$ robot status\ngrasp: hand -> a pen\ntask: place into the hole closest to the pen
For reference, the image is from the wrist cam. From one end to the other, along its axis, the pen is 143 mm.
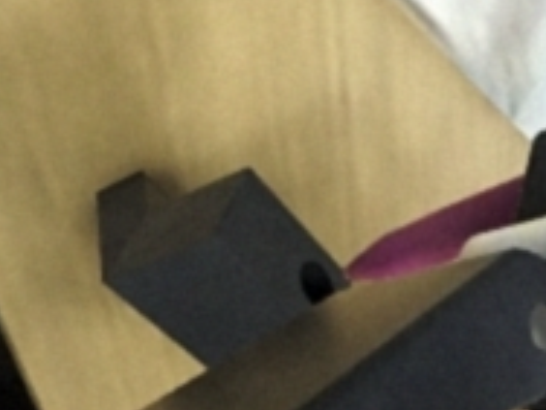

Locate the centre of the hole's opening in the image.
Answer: (317,284)
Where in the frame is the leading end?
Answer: (346,274)
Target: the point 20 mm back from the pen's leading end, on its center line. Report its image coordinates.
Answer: (419,246)
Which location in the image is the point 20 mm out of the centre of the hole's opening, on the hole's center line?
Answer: (393,255)
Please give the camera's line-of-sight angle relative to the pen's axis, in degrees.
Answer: 48°
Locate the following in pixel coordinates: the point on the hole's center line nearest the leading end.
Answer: (364,266)
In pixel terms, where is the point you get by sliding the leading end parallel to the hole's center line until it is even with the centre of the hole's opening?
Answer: (297,293)
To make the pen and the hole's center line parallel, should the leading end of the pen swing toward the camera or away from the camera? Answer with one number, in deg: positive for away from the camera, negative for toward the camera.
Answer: -12
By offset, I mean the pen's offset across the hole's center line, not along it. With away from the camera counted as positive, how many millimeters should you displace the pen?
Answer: 8.2 mm
